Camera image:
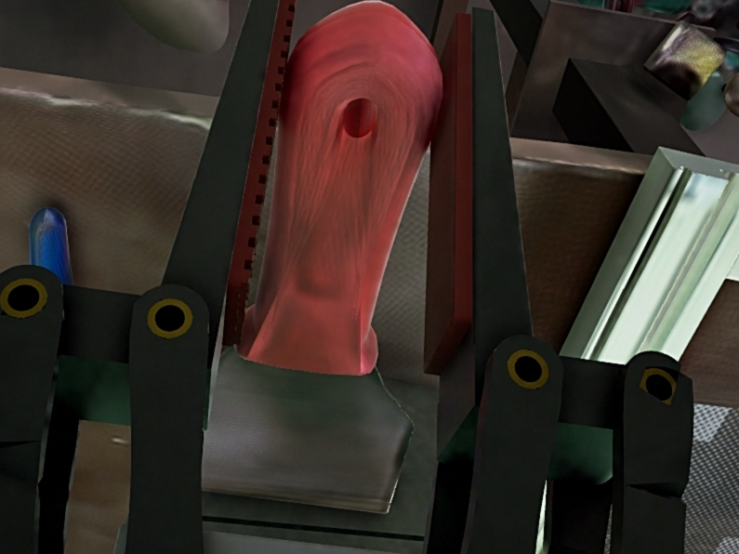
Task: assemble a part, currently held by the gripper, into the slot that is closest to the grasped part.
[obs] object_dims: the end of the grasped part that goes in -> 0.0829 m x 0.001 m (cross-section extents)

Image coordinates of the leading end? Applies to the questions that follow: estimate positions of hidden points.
[271, 498]
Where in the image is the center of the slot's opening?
[311, 528]
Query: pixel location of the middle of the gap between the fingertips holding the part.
[368, 40]
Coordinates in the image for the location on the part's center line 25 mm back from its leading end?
[278, 466]
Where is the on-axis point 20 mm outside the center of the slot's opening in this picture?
[319, 504]
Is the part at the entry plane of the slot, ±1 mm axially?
Yes
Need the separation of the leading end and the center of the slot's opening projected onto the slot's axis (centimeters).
0.1
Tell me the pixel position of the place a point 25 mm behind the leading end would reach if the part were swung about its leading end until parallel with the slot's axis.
[279, 467]
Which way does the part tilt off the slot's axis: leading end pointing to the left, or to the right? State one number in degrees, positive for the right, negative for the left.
0.4
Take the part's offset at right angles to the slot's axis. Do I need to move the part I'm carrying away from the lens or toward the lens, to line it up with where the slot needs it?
I need to move it toward the lens.
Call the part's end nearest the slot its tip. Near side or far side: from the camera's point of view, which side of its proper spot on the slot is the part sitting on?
Far side
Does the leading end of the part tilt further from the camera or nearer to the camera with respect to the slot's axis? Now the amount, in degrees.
0.7° nearer
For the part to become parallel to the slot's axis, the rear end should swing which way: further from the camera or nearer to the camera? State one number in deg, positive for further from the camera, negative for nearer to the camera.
-0.7
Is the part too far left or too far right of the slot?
left
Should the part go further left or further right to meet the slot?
right
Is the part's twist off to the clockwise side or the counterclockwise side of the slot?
clockwise
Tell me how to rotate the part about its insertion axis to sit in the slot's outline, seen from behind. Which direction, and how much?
Counterclockwise, 1.9 degrees
